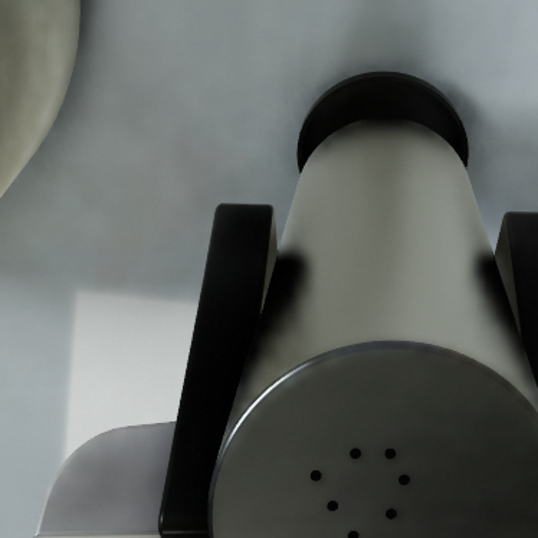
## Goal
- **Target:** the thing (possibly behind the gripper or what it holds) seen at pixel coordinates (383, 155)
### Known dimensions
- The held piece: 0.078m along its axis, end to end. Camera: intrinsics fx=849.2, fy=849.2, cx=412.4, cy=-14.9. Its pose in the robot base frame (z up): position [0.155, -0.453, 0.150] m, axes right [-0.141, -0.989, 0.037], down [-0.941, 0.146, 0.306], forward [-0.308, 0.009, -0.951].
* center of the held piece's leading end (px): (384, 203)
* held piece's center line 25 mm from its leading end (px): (385, 262)
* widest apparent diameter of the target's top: 172 px
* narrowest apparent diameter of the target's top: 152 px
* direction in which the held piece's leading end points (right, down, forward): [-0.04, -0.10, 0.99]
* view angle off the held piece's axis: 19.9 deg
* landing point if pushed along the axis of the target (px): (383, 168)
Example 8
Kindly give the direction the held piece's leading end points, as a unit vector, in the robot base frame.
[-0.21, 0.03, -0.98]
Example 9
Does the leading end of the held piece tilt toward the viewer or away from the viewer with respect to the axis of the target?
away
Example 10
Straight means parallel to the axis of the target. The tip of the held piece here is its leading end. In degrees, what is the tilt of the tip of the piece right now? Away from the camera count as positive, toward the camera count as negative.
+12.3°
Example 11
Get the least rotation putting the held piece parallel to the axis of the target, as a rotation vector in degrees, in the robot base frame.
[-2, -12, 0]
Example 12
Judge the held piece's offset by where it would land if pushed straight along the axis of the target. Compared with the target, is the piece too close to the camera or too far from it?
Too far
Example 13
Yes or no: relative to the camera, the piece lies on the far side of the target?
Yes
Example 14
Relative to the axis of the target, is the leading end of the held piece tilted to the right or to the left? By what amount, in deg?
0.1 deg left
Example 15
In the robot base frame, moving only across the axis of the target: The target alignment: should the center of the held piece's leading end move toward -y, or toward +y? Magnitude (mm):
0 mm
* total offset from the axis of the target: 3 mm
